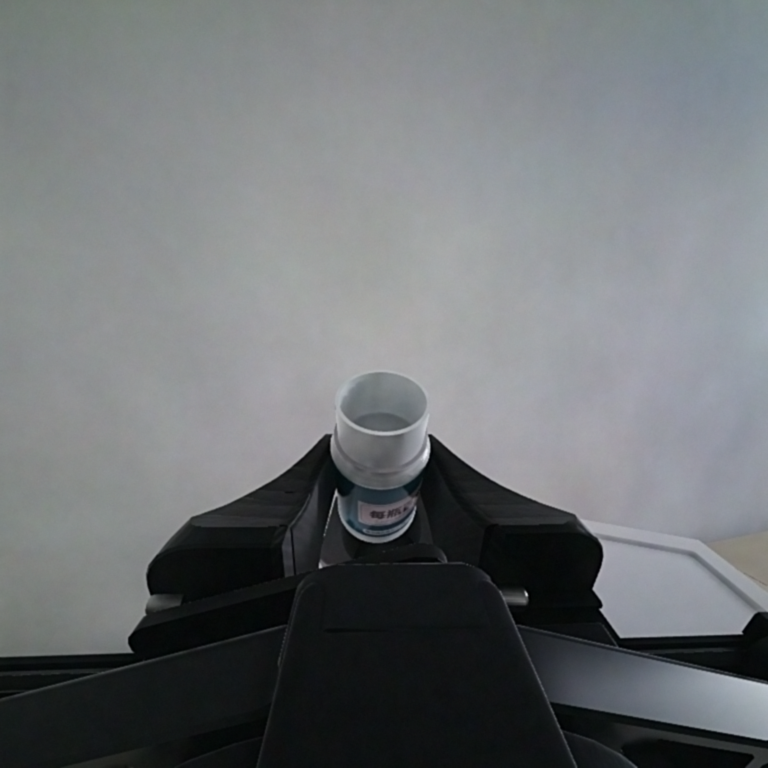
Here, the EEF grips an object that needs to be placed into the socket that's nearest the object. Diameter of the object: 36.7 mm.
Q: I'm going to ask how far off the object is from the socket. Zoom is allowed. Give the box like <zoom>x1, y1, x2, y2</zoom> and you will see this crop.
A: <zoom>290, 320, 570, 600</zoom>
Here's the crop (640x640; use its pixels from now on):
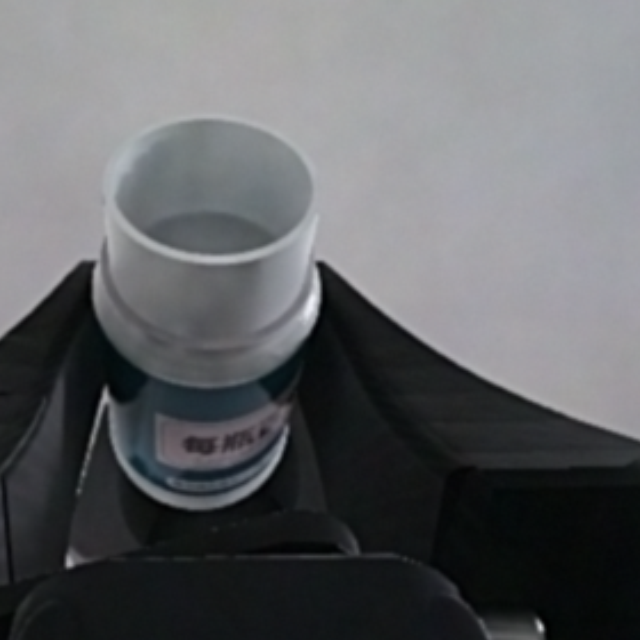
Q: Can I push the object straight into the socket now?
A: No. Swing the object's tail end 6 deg to the left and 10 deg away from the viewer, pivoting on its leading end. Then slide it straight in.
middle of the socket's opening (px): [208, 469]
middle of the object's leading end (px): [198, 418]
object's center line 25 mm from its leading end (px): [202, 352]
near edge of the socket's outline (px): [223, 569]
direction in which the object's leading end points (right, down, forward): [-0.05, 0.78, 0.63]
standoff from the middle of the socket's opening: 18.8 mm
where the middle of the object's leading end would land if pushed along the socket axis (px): [206, 470]
